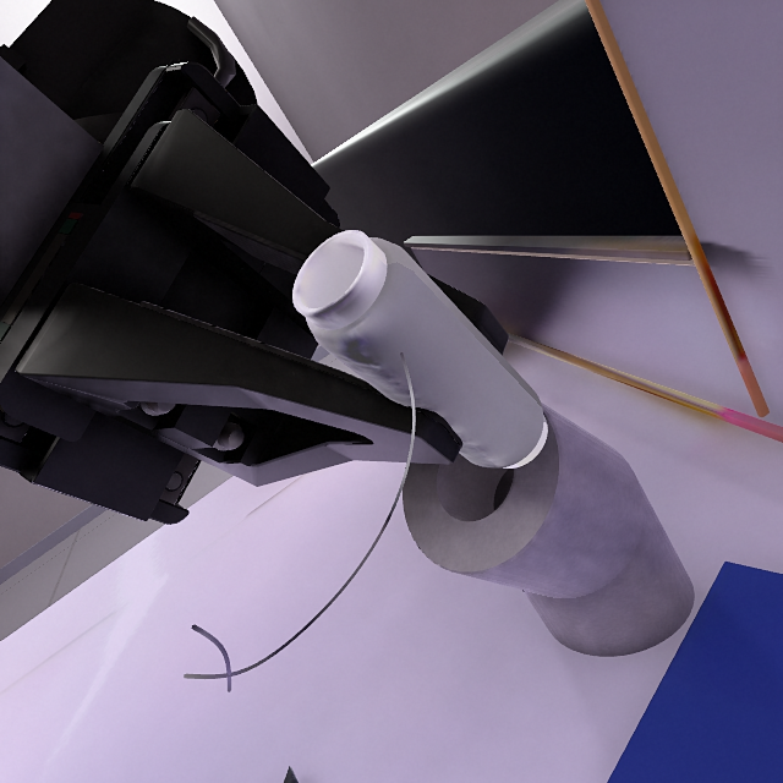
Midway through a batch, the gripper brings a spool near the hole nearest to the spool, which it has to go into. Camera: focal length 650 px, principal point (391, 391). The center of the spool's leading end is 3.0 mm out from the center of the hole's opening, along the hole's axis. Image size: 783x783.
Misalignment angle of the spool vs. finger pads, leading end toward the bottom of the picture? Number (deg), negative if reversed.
0

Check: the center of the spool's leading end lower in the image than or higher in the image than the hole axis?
Higher

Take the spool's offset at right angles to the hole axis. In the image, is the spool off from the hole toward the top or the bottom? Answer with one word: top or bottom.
top

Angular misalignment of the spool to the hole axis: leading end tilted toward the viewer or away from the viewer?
Away

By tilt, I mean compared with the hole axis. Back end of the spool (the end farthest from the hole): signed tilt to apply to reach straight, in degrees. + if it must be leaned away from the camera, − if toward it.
3°

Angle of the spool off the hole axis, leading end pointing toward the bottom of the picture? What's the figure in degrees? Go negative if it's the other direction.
+8

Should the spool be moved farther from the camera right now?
Yes
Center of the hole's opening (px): (473, 474)
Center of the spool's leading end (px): (514, 435)
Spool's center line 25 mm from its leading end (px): (450, 378)
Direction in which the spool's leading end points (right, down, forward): [0.57, 0.45, 0.69]
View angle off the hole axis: 39°
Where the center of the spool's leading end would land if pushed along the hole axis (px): (522, 440)
